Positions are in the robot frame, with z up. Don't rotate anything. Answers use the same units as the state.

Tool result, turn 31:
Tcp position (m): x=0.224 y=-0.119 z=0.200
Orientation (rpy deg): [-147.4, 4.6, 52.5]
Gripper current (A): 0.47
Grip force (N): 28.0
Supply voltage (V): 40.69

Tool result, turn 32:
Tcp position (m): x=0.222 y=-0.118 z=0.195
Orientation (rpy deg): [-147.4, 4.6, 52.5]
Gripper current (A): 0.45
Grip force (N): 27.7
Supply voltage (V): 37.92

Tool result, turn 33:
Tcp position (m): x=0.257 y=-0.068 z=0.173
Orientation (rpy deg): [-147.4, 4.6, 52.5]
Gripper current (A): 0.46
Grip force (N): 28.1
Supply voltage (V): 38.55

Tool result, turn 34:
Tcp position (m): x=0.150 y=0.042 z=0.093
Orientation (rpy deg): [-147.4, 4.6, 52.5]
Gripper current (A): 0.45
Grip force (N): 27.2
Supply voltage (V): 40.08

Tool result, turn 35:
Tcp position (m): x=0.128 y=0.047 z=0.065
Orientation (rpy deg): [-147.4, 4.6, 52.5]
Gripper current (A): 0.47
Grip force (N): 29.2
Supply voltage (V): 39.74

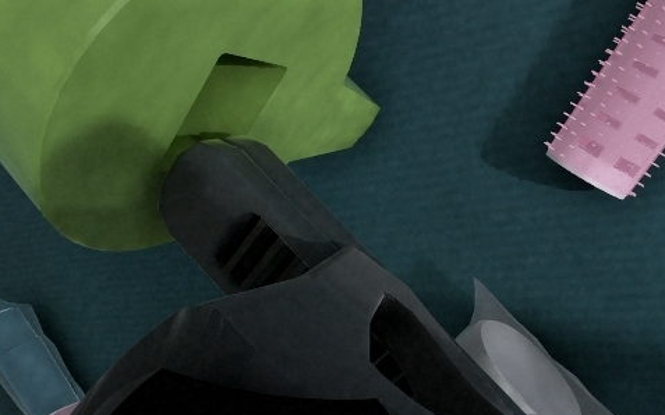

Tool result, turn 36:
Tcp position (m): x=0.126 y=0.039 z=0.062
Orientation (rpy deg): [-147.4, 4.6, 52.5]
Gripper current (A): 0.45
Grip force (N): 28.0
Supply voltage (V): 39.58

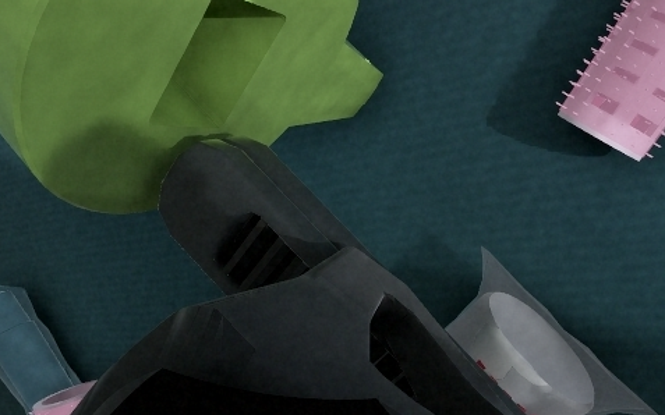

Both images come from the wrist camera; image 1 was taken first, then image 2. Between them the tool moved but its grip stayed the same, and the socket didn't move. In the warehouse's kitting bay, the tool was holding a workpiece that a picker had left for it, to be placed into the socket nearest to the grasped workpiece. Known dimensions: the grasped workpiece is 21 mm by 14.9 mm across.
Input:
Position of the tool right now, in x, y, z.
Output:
x=0.126 y=0.039 z=0.062
